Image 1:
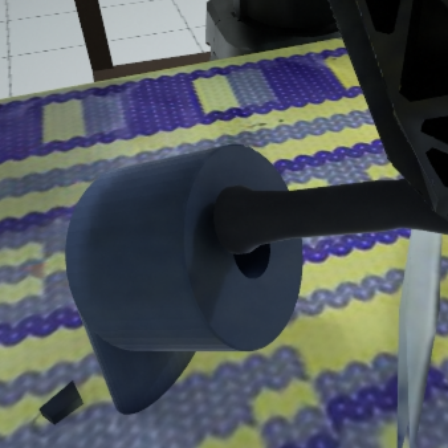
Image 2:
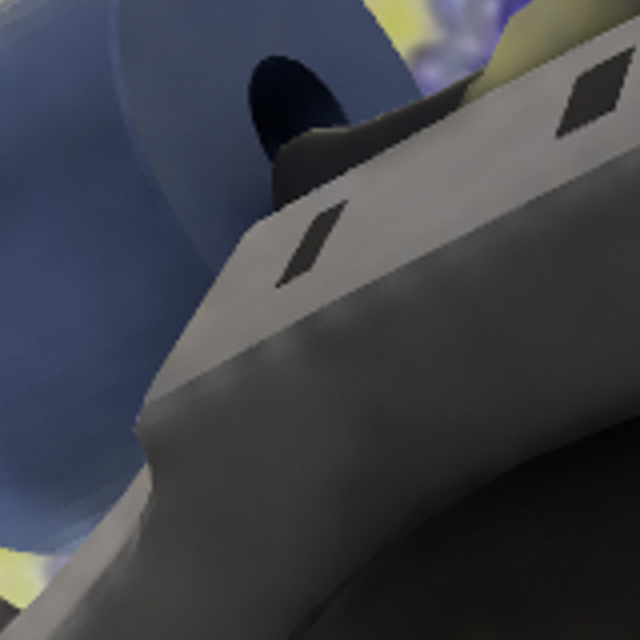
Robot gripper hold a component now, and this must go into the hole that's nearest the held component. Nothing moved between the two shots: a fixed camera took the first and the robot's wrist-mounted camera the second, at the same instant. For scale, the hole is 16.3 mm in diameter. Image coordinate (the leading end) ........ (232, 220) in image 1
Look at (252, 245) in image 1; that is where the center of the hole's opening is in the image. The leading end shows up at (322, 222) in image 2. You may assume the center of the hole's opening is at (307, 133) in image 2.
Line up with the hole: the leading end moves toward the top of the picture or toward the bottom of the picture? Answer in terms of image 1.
down
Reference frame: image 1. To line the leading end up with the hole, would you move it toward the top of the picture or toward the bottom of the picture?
down
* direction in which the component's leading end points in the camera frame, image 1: [-0.88, 0.09, 0.47]
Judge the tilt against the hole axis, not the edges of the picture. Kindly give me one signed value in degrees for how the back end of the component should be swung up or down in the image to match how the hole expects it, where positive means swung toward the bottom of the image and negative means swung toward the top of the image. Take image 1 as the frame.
-2°
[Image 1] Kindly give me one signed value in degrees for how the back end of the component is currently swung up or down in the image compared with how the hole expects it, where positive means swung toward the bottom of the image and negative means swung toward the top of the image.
+2°
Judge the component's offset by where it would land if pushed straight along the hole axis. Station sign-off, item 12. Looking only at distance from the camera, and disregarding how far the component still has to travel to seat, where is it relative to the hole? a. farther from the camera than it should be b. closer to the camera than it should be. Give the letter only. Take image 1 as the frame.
b
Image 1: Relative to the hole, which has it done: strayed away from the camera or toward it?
toward
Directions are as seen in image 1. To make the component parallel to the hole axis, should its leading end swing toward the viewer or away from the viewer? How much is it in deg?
away, 1°
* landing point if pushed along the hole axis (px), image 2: (295, 236)
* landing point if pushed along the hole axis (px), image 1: (221, 221)
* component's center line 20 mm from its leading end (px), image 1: (309, 212)
